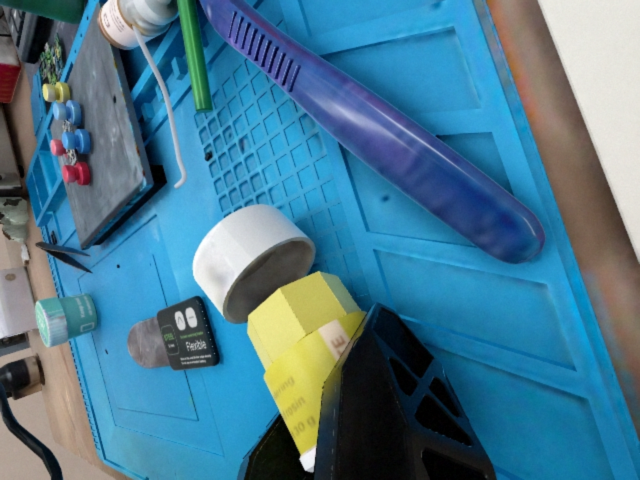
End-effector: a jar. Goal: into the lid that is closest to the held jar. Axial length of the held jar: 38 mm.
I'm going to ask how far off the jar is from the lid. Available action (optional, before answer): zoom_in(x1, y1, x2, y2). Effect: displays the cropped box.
zoom_in(150, 180, 390, 420)
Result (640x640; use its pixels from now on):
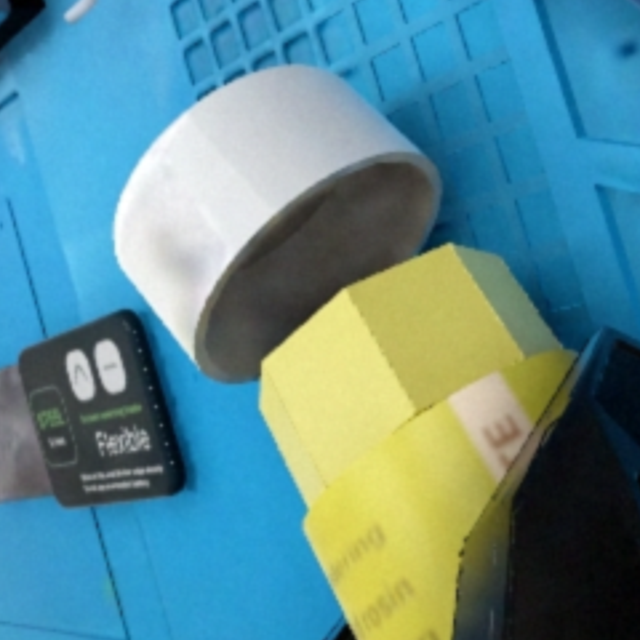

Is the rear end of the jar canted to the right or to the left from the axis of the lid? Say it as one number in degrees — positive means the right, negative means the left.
-11

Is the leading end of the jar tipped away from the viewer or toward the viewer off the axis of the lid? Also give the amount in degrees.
Toward, 1°

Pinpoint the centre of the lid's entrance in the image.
(327, 271)

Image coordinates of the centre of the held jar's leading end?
(380, 330)

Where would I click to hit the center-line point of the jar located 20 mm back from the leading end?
(476, 494)

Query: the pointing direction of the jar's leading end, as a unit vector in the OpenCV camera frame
[-0.51, -0.74, 0.44]

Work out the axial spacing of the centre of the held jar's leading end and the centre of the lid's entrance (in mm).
10 mm

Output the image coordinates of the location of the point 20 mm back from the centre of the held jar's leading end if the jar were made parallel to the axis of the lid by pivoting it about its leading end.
(507, 468)

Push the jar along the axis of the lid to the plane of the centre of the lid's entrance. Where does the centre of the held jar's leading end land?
(327, 272)
